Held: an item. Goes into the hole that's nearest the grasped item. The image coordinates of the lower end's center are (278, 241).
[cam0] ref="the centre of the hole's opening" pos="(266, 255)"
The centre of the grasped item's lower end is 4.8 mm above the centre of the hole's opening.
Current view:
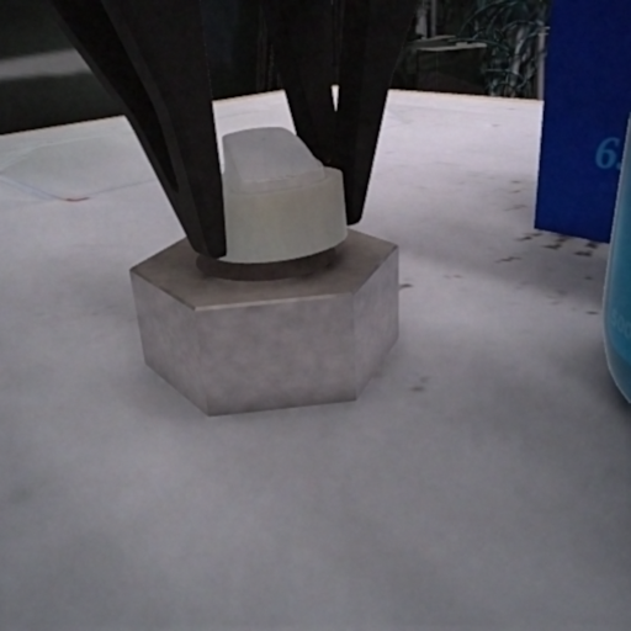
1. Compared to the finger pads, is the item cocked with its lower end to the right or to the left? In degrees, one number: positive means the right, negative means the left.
0
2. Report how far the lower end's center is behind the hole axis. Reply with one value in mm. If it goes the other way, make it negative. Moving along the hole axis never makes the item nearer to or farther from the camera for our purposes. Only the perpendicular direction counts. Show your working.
Lower end at (278, 241), hole at (266, 255)
Gap along the axis ≈ 4.8 mm
Pushed straight in, it lands at (280, 261)
Its miss has a component of 7.2 px toward the viewer
Scale that way ≈ 1.43 px/mm
Offset = 7.2 / 1.43 = 5.0 mm
Final answer: -5.0
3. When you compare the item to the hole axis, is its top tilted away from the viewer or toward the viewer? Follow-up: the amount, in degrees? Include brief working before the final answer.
If it were straight, the item would be seen about 72° from end-on
It's seen about 75° from end-on
Its top leans 75 - 72 = 3° away from the viewer, so its lower end points toward the viewer
Final answer: 3° away
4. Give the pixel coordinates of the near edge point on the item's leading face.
(280, 261)
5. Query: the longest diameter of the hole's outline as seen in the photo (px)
140
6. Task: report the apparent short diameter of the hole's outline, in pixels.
47
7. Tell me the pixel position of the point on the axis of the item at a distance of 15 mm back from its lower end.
(269, 176)
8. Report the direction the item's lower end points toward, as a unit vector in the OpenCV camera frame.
[0.12, 0.92, 0.36]
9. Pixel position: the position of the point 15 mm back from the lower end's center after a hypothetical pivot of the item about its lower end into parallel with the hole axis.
(273, 176)
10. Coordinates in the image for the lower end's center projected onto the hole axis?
(264, 236)
